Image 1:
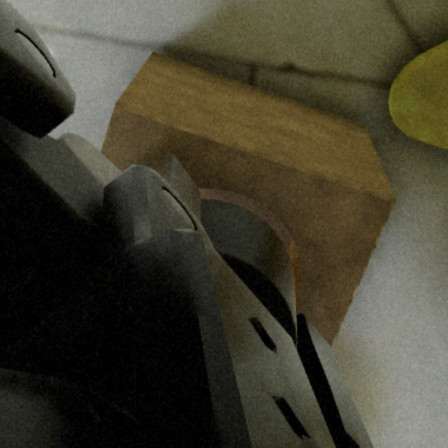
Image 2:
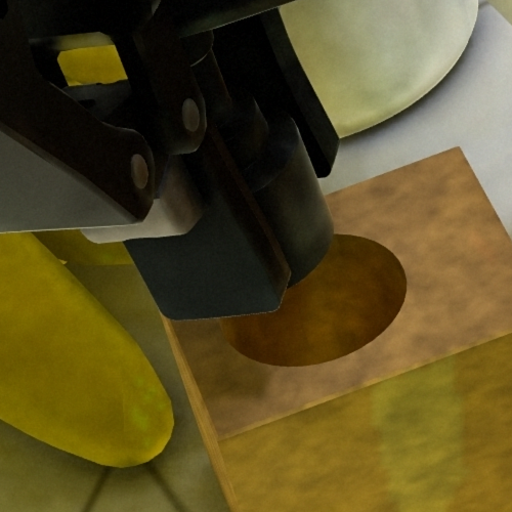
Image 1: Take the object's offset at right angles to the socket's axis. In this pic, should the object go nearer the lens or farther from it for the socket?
Farther
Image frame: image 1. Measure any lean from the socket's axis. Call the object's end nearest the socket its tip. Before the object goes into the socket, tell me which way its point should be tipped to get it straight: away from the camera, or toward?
Toward
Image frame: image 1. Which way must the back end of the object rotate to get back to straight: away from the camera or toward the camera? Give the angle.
Away from the camera, 4°
